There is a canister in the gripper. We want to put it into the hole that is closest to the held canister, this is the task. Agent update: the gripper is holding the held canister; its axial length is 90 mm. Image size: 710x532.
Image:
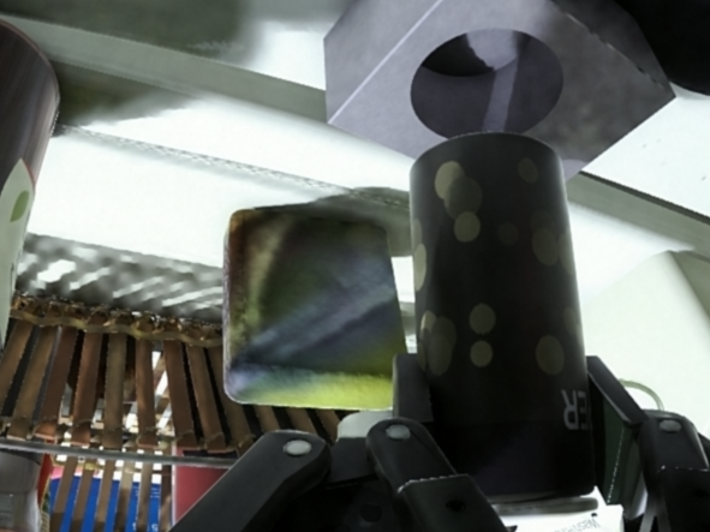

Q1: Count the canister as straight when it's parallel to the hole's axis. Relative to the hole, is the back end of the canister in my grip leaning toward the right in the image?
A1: No
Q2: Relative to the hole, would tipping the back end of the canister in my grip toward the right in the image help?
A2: Yes
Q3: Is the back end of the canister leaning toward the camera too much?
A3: No
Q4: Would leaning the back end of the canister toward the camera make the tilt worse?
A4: No
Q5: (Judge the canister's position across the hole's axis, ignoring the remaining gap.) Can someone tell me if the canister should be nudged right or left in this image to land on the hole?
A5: It should be nudged right.
